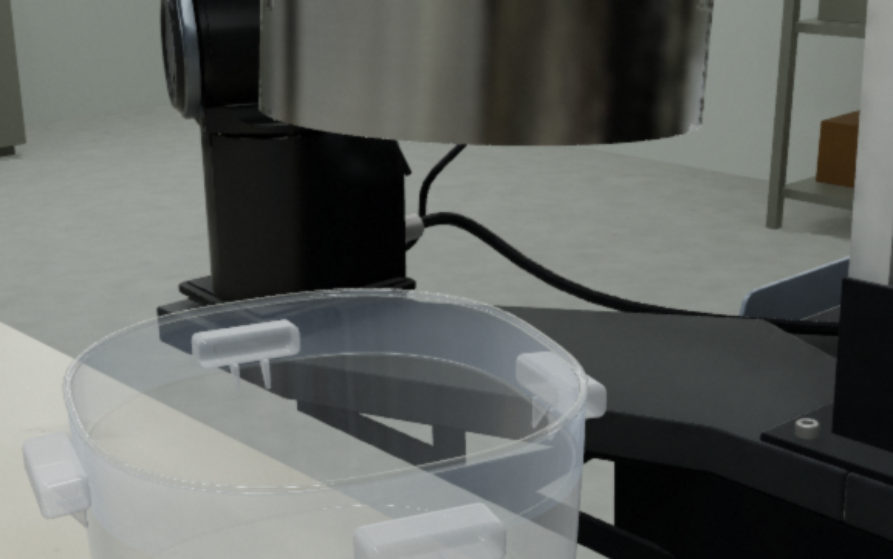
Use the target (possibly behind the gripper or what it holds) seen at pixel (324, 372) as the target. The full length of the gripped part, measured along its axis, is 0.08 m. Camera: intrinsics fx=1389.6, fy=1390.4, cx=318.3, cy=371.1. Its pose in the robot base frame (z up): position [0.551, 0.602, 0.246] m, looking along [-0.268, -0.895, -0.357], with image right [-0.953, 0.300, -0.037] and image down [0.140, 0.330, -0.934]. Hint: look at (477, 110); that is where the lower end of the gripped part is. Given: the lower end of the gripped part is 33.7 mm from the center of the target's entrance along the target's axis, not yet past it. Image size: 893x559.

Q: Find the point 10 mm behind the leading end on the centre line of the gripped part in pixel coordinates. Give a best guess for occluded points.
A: (480, 46)

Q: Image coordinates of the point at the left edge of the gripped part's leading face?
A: (259, 104)

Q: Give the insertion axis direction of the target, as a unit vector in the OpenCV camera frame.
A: [0.04, 0.93, 0.36]

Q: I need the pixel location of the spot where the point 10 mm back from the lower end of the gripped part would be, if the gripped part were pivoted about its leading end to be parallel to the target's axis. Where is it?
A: (477, 46)

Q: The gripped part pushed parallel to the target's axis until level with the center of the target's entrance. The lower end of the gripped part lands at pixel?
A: (476, 311)

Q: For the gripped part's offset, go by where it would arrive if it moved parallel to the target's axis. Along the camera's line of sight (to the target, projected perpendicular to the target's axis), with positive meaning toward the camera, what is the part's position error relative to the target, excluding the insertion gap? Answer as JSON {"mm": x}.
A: {"mm": -27.3}

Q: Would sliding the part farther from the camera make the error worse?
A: Yes

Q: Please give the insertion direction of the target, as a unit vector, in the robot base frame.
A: [0.00, 0.00, -1.00]

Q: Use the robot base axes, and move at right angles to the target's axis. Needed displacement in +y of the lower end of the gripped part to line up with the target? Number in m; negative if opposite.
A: 0.0171

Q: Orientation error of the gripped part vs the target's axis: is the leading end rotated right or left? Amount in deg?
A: left, 3.1°

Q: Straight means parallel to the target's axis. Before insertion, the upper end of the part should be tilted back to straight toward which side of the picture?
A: Left

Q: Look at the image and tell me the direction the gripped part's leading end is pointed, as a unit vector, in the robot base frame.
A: [0.07, 0.03, -1.00]

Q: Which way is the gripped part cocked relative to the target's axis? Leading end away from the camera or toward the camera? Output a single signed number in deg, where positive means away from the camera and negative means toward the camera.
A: -2.7
